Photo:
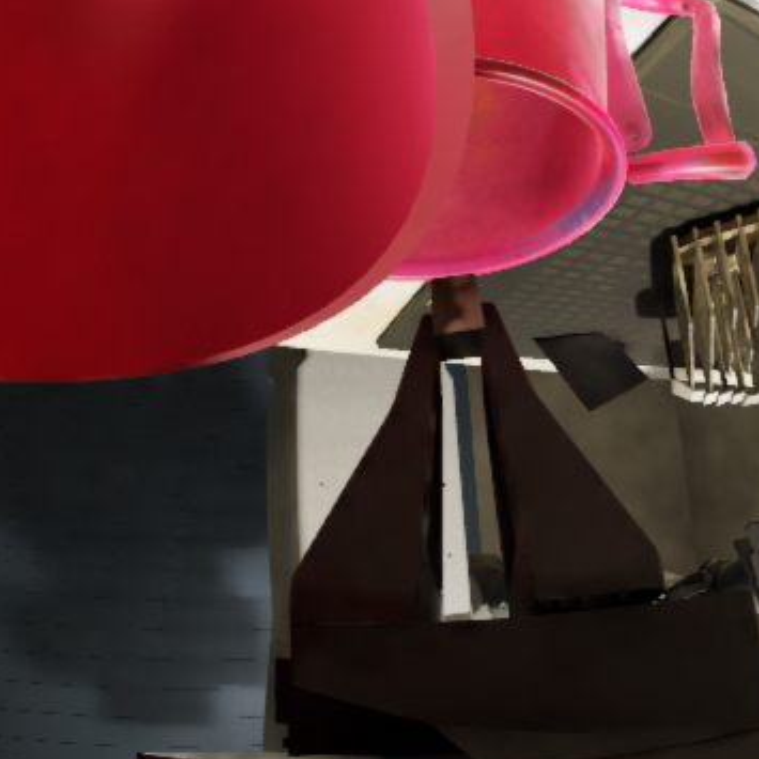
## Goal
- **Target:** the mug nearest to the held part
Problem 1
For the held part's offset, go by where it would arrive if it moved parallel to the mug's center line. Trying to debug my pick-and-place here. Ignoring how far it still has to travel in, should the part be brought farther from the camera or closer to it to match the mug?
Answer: Closer
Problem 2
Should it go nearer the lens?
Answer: Yes
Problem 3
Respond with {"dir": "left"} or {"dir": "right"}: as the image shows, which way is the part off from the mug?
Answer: {"dir": "right"}
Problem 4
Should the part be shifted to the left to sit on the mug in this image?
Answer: Yes
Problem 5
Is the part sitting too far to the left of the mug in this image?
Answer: No
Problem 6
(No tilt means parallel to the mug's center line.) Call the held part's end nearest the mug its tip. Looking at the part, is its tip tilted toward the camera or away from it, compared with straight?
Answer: away
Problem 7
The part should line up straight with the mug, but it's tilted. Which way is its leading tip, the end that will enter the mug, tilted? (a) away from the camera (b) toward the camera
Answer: a
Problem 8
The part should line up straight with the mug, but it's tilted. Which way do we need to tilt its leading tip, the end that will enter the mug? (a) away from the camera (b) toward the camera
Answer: b
